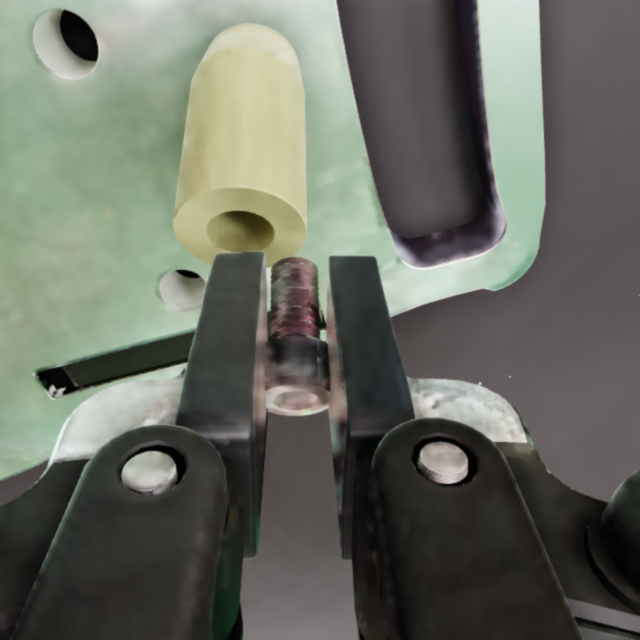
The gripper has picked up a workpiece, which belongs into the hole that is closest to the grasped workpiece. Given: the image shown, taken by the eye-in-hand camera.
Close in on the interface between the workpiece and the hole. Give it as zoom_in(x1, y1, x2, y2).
zoom_in(100, 190, 420, 510)
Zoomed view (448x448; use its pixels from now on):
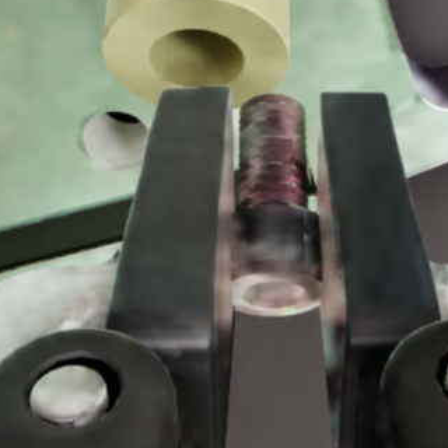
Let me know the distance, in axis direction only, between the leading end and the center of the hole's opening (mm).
8.0
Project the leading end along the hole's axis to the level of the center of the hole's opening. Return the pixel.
(272, 61)
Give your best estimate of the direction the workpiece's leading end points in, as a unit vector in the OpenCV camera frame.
[-0.03, -0.85, 0.53]
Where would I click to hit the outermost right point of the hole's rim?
(244, 62)
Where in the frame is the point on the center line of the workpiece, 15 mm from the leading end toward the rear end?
(273, 223)
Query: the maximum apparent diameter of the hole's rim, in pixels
96
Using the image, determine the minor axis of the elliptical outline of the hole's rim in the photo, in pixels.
59
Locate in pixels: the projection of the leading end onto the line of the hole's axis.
(194, 113)
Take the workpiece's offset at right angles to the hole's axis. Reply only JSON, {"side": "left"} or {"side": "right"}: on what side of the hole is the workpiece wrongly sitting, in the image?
{"side": "right"}
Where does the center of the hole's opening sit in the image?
(197, 60)
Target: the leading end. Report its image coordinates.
(272, 114)
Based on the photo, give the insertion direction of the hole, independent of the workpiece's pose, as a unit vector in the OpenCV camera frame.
[-0.03, -0.87, 0.50]
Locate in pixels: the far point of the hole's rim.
(198, 88)
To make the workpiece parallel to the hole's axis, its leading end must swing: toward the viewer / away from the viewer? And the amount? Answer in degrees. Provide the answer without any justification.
2° toward
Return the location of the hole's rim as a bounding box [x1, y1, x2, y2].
[149, 28, 244, 88]
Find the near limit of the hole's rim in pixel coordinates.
(195, 28)
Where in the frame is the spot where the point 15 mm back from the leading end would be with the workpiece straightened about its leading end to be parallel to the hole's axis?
(272, 226)
